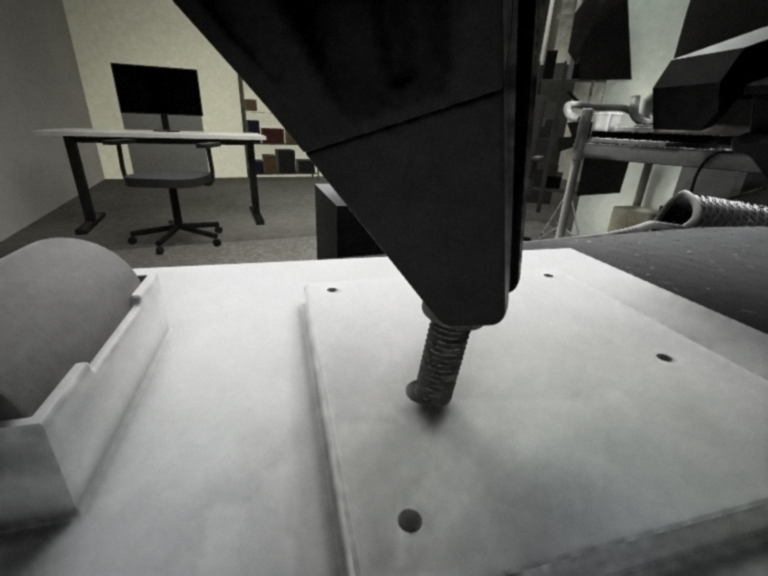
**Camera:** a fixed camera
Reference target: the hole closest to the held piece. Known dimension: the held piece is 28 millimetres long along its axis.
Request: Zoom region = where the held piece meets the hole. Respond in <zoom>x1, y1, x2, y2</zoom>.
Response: <zoom>370, 310, 520, 460</zoom>
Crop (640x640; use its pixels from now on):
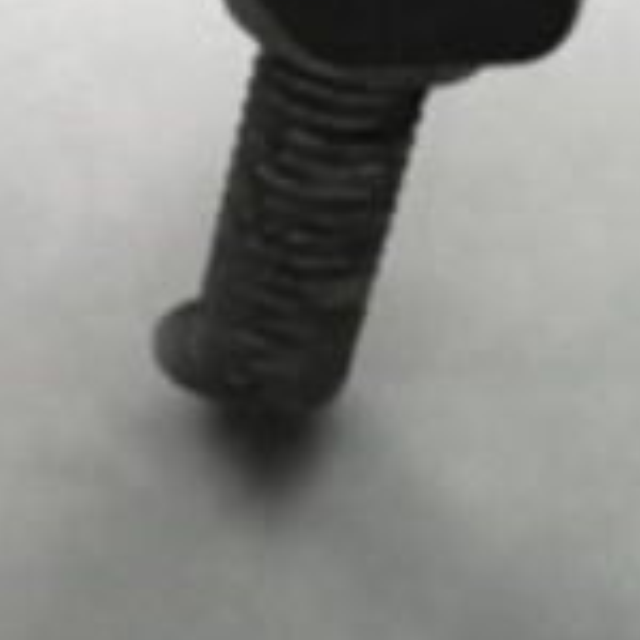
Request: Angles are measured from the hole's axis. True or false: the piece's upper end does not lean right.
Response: false
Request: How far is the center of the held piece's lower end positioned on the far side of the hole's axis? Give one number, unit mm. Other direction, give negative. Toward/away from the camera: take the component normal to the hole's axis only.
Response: -3.5
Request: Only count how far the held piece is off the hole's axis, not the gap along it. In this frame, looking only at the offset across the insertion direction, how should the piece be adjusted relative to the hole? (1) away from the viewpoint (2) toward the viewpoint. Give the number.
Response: 1
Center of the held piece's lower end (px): (266, 363)
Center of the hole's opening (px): (236, 346)
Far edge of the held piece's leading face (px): (270, 313)
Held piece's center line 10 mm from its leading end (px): (307, 202)
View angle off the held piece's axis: 51.6°
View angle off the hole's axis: 52.5°
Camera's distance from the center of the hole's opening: 9.2 cm
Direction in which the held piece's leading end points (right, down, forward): [-0.15, 0.90, 0.42]
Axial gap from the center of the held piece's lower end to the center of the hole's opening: 2.0 mm
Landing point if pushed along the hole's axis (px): (263, 394)
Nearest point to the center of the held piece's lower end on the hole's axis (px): (238, 316)
